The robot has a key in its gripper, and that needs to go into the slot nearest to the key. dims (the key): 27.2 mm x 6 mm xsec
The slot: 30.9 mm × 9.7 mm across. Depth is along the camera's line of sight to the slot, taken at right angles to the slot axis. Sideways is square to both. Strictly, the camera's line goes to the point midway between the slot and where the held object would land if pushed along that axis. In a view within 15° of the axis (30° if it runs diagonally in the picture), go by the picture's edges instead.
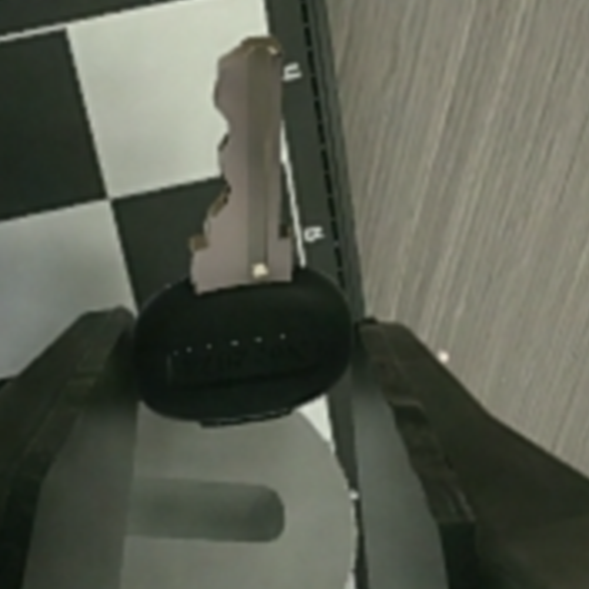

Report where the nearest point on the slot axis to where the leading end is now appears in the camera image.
(228,407)
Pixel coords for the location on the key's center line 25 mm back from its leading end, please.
(242,297)
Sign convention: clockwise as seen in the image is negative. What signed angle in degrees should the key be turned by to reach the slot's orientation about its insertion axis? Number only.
-7
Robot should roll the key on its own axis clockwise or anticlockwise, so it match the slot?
clockwise
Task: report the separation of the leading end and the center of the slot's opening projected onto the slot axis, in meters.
0.0304
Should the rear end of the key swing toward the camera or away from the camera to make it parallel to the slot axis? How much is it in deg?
5° away
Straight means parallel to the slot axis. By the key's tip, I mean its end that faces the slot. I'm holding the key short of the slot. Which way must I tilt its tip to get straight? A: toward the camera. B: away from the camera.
A
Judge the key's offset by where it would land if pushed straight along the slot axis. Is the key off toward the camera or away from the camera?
away from the camera
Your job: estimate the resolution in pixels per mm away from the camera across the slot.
6.1
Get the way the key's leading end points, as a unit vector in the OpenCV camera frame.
[0.00, 0.59, 0.81]
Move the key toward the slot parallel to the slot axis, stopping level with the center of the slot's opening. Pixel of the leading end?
(196,508)
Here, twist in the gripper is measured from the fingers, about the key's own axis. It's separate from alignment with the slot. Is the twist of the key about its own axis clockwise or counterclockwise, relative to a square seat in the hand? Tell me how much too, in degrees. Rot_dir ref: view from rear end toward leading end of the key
9° counterclockwise
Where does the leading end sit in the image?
(242,407)
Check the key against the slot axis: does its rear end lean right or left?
Left
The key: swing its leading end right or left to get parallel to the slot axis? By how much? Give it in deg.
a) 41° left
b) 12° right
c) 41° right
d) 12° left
d
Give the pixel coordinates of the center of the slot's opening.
(184,508)
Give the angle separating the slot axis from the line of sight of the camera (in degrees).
27
